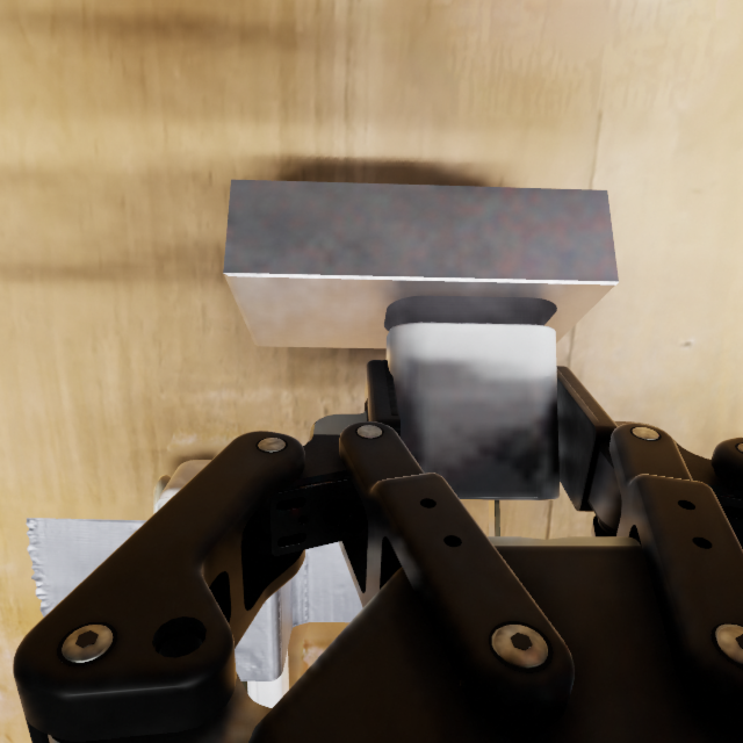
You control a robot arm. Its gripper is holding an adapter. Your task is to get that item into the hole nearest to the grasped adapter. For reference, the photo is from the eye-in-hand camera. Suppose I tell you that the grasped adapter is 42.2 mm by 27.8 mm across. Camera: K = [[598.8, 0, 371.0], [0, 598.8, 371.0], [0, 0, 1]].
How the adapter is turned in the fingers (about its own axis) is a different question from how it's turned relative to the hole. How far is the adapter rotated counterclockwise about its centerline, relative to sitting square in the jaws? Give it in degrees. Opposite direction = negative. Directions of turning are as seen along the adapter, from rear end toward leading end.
0

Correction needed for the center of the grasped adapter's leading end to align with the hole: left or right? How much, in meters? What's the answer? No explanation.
0.0000 m

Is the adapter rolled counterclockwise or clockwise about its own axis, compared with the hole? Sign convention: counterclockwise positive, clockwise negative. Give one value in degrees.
-1

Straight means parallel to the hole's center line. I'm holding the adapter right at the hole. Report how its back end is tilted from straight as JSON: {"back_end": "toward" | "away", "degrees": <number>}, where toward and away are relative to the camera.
{"back_end": "away", "degrees": 9}

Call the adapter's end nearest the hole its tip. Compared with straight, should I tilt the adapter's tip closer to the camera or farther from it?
Farther from the camera.

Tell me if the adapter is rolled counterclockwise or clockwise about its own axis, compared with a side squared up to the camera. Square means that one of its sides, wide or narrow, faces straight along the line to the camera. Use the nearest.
clockwise
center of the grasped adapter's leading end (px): (467, 333)
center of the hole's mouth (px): (467, 318)
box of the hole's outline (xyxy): [384, 295, 557, 338]
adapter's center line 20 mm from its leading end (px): (468, 409)
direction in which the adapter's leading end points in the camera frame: [0.01, -0.99, 0.12]
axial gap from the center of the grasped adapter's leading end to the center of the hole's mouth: 0.0043 m
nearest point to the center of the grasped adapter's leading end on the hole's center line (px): (467, 334)
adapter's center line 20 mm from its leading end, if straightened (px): (471, 407)
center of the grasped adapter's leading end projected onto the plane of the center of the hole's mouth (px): (467, 318)
